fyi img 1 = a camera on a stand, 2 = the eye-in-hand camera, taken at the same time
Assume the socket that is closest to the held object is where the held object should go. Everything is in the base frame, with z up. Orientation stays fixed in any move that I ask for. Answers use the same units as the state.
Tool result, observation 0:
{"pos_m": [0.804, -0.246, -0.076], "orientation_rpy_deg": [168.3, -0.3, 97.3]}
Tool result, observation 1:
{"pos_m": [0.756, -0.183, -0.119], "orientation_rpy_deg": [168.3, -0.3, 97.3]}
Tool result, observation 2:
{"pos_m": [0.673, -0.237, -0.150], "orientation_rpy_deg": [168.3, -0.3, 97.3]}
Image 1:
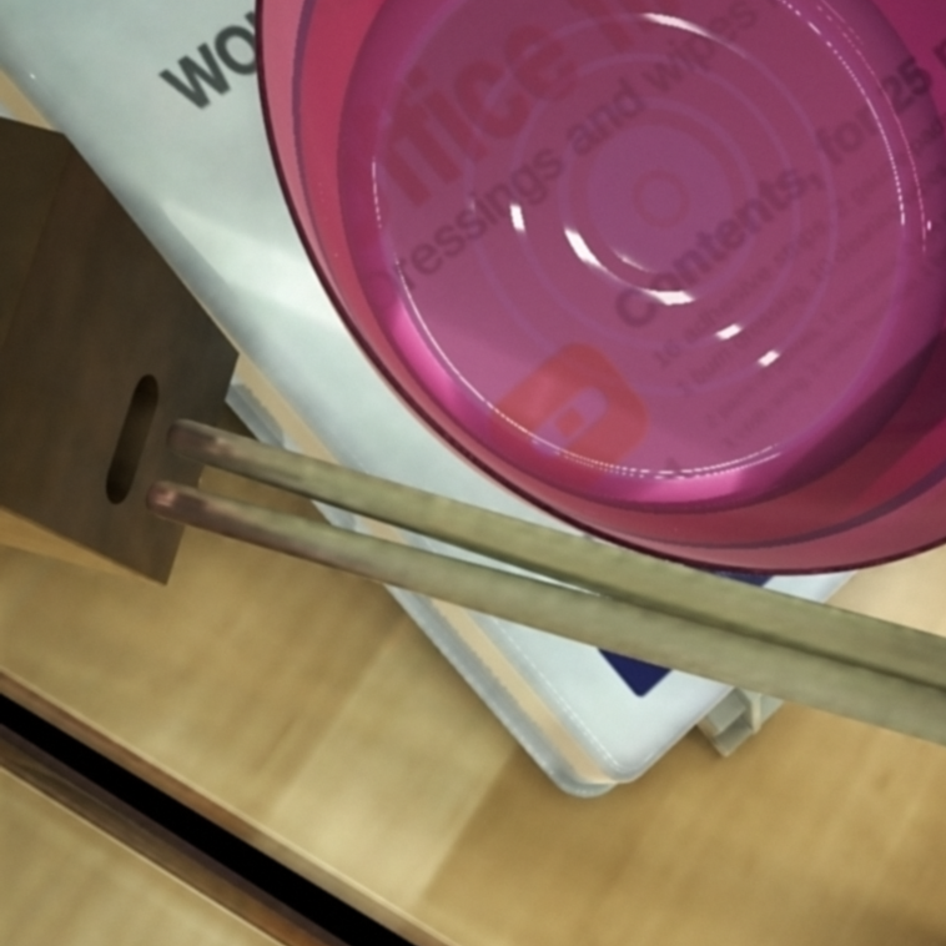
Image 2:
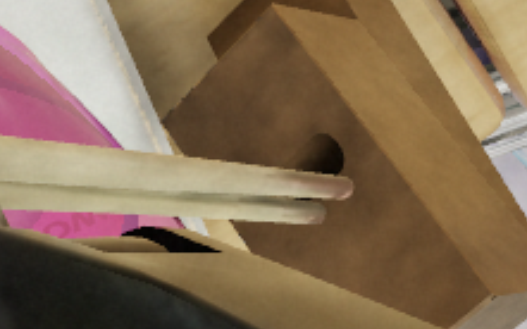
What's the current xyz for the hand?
[0.673, -0.237, -0.150]
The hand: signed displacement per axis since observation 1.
[-0.083, -0.054, -0.031]
